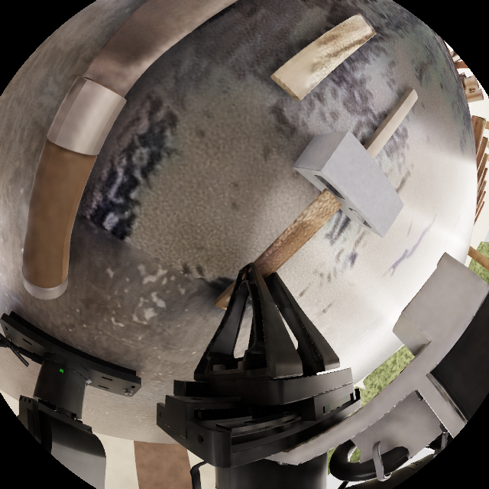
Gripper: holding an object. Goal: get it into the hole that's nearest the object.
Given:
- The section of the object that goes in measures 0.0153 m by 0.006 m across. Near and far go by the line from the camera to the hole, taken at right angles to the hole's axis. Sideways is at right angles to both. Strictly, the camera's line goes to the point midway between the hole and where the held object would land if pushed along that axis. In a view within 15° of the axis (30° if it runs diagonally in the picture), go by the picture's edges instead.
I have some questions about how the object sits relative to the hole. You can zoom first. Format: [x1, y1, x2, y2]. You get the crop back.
[270, 160, 390, 280]
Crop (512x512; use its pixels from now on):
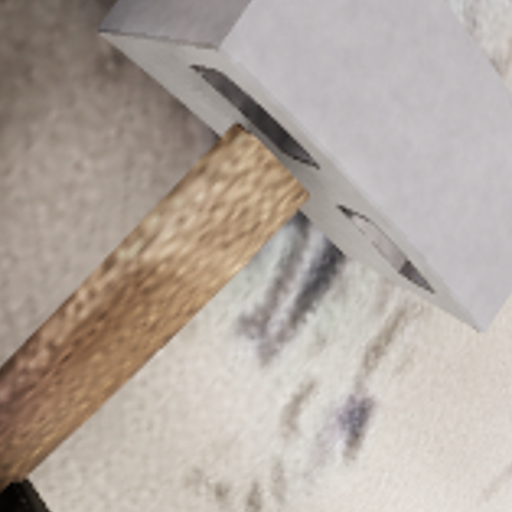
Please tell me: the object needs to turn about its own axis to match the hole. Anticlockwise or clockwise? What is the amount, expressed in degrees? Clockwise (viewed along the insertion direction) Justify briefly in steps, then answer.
Across its leading end, its midline runs from (244, 127) to (304, 189)
Matched to the hole, that would run from (240, 123) to (308, 193)
So it's rolled about 9° clockwise
Answer: 9° anticlockwise
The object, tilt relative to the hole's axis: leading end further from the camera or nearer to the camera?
nearer
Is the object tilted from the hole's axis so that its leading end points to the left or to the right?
right
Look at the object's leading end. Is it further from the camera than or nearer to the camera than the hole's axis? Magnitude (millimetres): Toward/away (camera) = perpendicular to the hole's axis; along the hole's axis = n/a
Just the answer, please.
4.6 mm further
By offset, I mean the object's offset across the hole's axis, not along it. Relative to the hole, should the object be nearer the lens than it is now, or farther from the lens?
Nearer
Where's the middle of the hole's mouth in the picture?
(258, 117)
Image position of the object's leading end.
(276, 159)
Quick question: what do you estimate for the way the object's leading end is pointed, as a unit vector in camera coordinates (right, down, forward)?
[0.60, -0.67, -0.45]
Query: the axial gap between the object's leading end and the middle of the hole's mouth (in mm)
2.3
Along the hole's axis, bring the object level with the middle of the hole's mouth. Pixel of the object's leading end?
(285, 146)
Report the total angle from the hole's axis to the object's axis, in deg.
12
